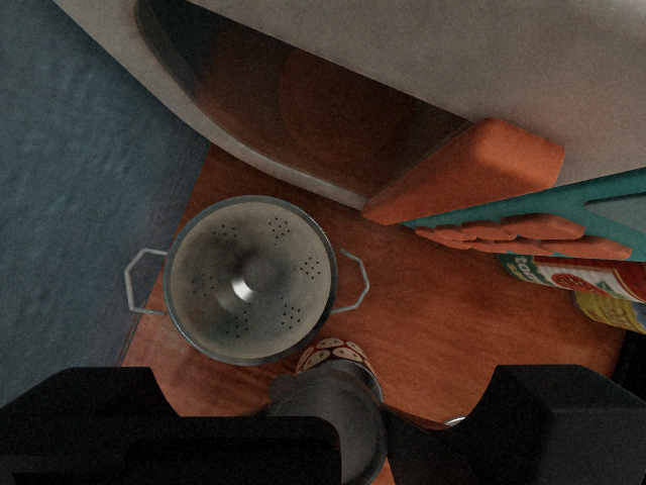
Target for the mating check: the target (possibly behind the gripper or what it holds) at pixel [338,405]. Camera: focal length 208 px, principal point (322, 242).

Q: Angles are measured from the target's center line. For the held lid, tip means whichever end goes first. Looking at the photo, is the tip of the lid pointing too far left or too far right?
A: It's pointing too far right.
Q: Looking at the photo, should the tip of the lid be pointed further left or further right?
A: It should be pointed further left.
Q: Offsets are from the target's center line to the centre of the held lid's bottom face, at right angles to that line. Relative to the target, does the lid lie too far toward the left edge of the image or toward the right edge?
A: It lies too far toward the left edge.
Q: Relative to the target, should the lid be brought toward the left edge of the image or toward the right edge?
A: It should be brought toward the right edge.
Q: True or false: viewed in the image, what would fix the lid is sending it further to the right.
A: True
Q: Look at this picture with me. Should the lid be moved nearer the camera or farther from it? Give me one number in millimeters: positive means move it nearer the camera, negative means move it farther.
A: -7.6 mm
